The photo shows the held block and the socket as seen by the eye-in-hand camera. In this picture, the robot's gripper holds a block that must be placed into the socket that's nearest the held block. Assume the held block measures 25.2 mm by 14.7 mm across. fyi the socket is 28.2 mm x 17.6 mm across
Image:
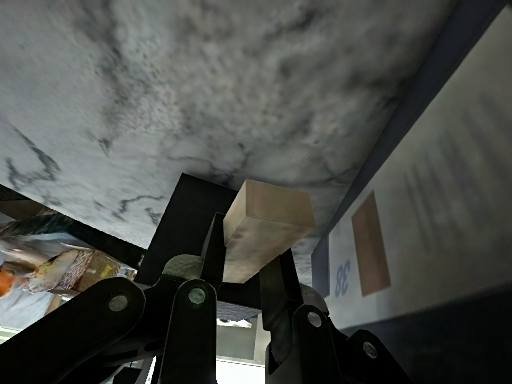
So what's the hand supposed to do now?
Roll the block 9 deg clockwise, as seen from its back end. Then push it straight in.
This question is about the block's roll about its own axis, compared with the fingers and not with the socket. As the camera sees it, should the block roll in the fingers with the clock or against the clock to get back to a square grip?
with the clock
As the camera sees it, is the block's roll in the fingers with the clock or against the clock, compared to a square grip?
against the clock
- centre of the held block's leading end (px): (223, 269)
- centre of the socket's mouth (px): (221, 272)
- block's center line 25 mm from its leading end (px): (236, 254)
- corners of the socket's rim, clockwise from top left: (202, 252), (245, 263), (240, 292), (194, 282)
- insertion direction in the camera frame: [-0.37, 0.55, 0.75]
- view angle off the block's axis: 22 deg
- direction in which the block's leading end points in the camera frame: [-0.37, 0.56, 0.74]
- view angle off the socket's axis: 21 deg
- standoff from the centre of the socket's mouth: 5 mm
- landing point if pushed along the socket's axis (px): (221, 271)
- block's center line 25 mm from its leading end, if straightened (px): (236, 254)
